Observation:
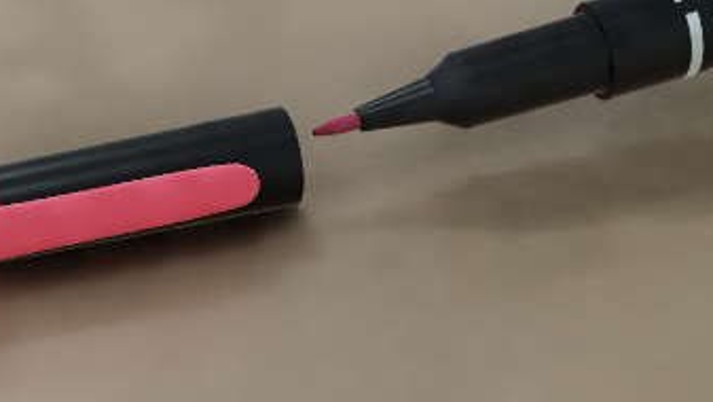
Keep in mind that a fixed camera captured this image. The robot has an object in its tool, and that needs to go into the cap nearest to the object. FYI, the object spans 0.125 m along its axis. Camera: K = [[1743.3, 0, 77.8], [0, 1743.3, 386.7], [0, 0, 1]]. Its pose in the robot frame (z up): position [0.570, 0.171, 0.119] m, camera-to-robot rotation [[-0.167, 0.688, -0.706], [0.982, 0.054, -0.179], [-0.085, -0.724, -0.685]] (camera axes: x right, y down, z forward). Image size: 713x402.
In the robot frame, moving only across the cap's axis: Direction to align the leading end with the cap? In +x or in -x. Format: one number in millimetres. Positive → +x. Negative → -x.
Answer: -0.4
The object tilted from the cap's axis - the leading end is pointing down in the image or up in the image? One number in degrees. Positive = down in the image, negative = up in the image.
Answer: 4.7
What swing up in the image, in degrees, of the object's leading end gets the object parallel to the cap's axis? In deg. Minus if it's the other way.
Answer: 4.7
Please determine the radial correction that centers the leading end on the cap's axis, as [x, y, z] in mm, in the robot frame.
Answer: [-0.4, -0.1, -2.6]
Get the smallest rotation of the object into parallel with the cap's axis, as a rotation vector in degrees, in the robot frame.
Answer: [-5, -2, 0]
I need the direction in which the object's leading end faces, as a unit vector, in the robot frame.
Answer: [0.37, -0.92, -0.10]
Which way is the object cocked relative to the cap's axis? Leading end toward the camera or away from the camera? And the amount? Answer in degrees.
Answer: Away, 3.4°
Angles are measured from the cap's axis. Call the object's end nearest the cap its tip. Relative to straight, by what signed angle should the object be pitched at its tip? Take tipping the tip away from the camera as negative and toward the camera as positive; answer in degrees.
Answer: +3.4°
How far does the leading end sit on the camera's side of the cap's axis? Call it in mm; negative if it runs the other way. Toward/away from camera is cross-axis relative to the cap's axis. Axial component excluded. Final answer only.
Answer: 1.9
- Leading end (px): (312, 133)
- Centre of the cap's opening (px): (289, 155)
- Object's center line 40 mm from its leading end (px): (665, 30)
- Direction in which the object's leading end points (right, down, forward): [-0.96, 0.28, -0.03]
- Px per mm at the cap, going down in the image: 9.3
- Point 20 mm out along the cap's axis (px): (465, 119)
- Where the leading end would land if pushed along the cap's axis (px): (290, 137)
